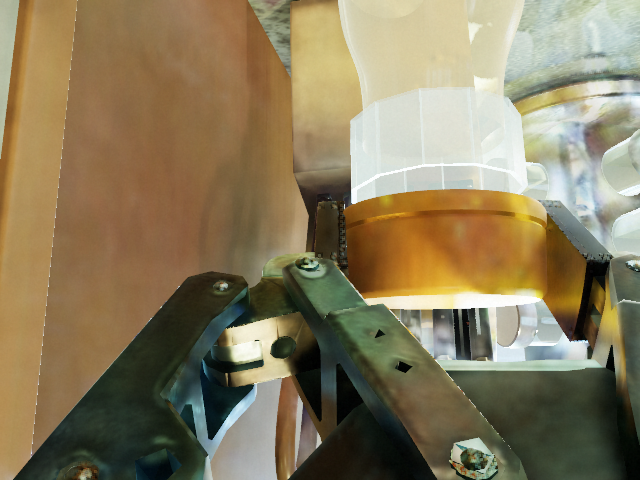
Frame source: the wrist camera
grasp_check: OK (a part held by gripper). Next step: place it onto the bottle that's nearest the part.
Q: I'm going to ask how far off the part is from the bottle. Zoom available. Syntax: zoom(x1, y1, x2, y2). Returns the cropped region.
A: zoom(260, 20, 630, 390)
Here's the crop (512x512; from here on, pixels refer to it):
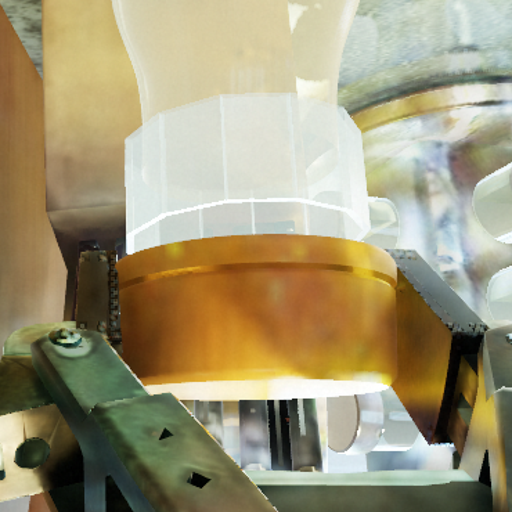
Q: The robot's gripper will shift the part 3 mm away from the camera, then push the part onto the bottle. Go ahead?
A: Not yet. Swing the part's tail end 3.2° toward the camera, pivoting on its leading end. Then make that move, and push it straight on.
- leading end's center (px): [247, 269]
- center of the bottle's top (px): [243, 242]
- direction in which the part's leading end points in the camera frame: [0.01, -0.98, 0.19]
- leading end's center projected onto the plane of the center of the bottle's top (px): [245, 237]
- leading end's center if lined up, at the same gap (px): [245, 274]
